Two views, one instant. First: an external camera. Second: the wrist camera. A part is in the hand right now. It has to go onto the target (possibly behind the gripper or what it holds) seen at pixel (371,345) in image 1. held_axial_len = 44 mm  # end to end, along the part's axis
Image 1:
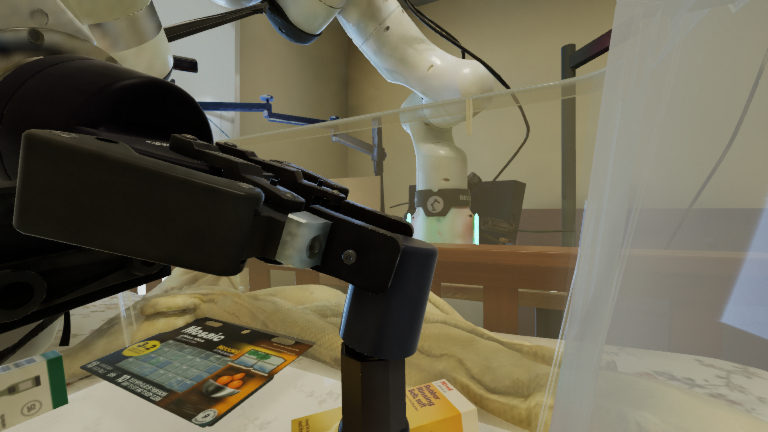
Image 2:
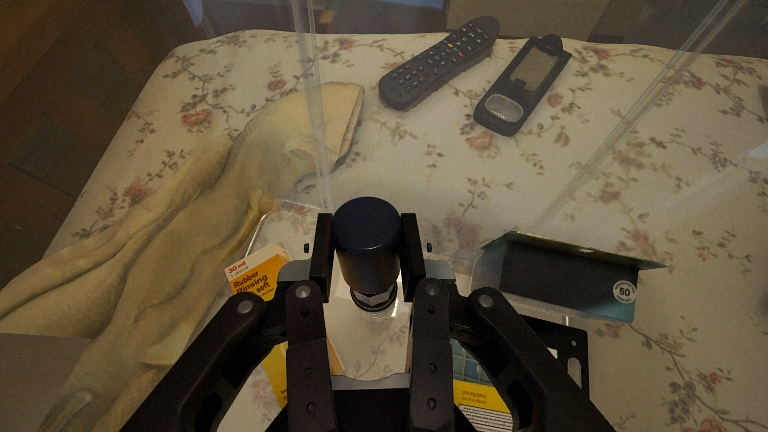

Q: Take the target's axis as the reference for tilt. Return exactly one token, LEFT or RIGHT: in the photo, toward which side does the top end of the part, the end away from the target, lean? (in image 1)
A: RIGHT
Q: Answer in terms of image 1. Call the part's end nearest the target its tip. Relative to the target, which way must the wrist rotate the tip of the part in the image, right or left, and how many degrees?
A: Right, 13 degrees
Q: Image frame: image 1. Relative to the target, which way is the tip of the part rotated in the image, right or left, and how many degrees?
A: Left, 13 degrees
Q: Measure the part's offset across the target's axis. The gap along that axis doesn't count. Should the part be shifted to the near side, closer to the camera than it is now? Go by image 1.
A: No
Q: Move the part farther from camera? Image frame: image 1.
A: Yes
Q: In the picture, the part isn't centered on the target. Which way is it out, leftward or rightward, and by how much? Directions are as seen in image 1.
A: Rightward, 3 mm
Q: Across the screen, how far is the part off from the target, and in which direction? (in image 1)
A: 3 mm to the right
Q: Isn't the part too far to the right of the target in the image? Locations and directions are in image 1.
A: Yes
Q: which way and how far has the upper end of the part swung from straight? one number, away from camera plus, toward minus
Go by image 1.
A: -3°
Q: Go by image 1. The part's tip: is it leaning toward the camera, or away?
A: away
